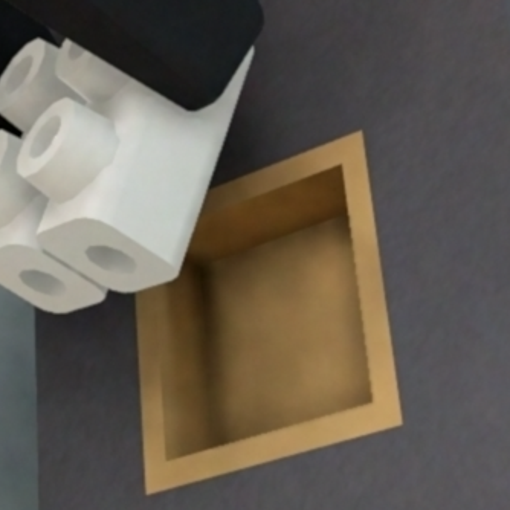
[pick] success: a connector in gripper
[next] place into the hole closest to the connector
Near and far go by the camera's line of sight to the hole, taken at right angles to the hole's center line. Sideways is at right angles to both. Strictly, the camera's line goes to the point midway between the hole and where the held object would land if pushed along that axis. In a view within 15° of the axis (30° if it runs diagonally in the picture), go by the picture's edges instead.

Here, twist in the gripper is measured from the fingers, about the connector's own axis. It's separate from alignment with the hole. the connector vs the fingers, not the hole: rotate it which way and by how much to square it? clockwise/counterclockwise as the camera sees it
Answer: counterclockwise, 15°

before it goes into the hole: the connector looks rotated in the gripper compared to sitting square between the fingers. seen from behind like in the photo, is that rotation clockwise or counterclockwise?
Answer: clockwise

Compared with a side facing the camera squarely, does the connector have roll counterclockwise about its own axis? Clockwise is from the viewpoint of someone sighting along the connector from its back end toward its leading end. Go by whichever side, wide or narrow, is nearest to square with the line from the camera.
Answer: yes

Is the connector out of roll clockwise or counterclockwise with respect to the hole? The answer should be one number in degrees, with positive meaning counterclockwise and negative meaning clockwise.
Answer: -16

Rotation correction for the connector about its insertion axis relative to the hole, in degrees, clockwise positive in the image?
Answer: -16

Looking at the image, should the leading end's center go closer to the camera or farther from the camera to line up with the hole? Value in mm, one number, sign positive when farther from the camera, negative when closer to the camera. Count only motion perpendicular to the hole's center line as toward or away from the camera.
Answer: -4

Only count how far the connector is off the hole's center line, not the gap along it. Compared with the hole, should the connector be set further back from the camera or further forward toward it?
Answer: Further forward

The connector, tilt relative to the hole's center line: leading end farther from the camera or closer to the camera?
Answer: closer

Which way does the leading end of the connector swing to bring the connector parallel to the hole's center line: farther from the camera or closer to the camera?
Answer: farther

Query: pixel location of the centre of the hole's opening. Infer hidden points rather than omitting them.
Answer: [253, 312]

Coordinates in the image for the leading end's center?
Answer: [156, 186]

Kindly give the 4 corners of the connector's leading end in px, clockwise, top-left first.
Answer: [130, 110], [262, 49], [186, 275], [54, 316]

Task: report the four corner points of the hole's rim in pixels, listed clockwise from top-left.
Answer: [151, 235], [342, 163], [373, 402], [165, 461]

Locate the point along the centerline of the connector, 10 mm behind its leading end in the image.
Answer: [70, 130]

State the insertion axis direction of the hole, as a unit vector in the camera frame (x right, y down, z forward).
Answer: [0.68, 0.40, 0.61]

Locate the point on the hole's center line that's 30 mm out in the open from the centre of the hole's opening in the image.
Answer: [60, 188]

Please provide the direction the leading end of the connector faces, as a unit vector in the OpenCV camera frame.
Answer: [0.81, 0.51, 0.29]

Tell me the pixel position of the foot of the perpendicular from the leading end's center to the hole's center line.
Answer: [155, 249]
